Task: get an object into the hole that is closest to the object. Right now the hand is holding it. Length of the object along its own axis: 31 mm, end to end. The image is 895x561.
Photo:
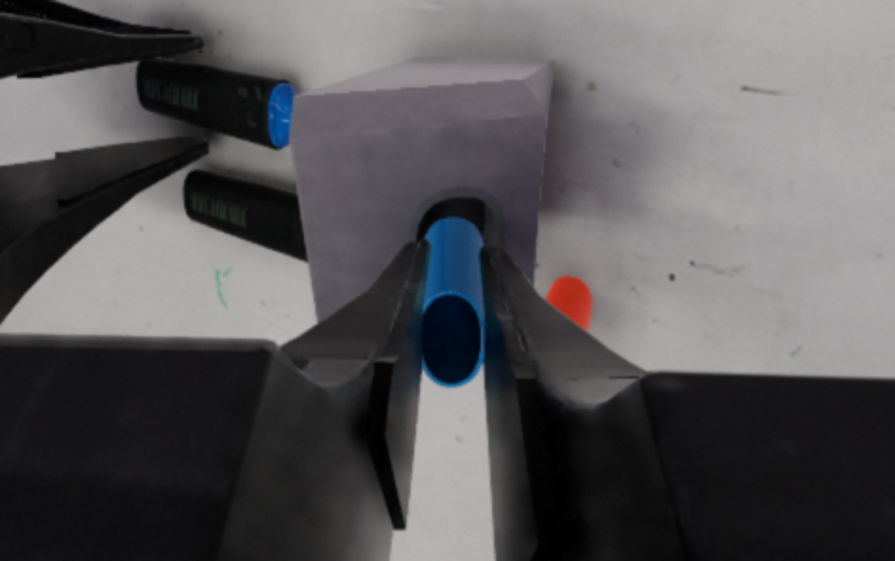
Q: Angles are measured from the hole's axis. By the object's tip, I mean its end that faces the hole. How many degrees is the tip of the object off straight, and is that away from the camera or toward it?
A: 9.5°, away from the camera
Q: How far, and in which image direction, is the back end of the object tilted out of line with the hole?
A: 9.3° to the left
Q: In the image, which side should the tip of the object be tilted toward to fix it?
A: Left
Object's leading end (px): (453, 262)
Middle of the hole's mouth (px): (457, 248)
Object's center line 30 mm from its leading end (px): (450, 339)
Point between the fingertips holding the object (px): (453, 240)
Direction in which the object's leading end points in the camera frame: [0.02, -0.38, 0.93]
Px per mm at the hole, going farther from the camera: 2.9
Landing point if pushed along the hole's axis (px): (451, 253)
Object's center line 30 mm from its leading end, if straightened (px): (477, 350)
